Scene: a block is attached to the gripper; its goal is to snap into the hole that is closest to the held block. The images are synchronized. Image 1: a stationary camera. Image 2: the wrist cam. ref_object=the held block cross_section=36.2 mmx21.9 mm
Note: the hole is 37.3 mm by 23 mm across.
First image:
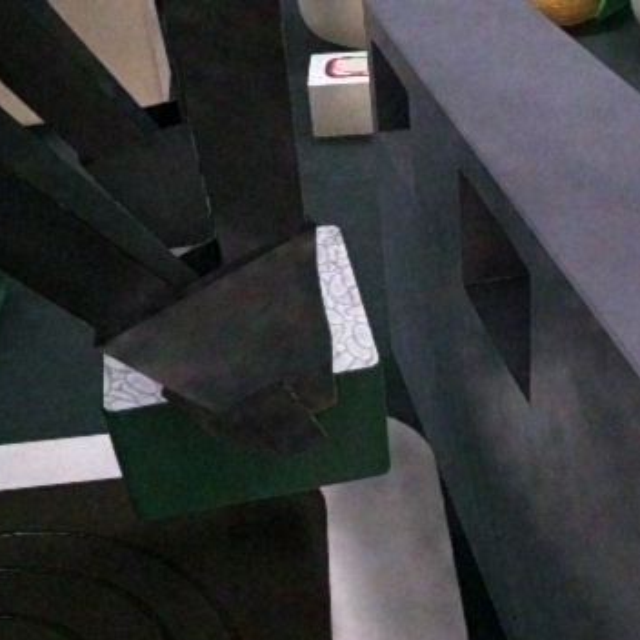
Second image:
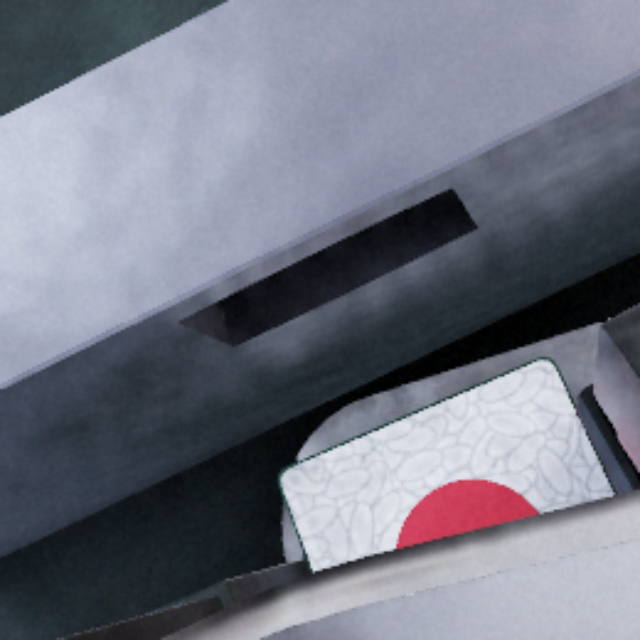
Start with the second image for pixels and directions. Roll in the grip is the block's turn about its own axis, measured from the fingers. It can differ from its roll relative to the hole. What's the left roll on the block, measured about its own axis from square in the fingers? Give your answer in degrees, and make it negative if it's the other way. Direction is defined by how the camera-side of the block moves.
-9
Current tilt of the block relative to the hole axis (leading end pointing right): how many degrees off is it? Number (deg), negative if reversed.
1
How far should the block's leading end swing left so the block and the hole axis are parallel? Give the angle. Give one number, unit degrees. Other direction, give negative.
1
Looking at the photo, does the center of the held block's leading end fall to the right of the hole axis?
Yes
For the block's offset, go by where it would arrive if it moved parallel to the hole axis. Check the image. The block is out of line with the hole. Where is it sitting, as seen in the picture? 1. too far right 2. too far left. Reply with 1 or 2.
1
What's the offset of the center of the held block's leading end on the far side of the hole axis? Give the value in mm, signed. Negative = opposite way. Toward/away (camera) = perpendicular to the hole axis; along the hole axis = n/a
6.4
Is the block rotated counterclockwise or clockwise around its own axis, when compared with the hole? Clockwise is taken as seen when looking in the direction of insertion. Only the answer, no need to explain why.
Clockwise
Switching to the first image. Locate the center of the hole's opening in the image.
(492, 279)
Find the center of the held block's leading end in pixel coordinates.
(365, 343)
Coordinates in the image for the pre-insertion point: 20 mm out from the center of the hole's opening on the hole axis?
(363, 300)
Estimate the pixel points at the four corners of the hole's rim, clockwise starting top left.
(458, 163), (530, 269), (530, 409), (462, 287)
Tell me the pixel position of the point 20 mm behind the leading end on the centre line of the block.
(233, 365)
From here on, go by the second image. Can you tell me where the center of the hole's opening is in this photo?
(335, 272)
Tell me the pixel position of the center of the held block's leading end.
(419, 421)
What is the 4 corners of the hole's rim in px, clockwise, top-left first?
(174, 321), (451, 186), (479, 229), (235, 347)
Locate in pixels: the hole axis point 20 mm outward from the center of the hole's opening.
(397, 417)
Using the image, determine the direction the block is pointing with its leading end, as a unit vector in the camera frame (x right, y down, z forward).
[-0.37, -0.86, 0.36]
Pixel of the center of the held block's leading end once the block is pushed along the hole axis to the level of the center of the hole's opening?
(356, 278)
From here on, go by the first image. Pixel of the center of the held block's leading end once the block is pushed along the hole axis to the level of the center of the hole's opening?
(495, 321)
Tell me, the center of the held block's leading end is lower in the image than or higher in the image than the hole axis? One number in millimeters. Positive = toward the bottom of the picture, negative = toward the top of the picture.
6.4
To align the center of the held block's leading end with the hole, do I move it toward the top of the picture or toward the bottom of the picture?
Up
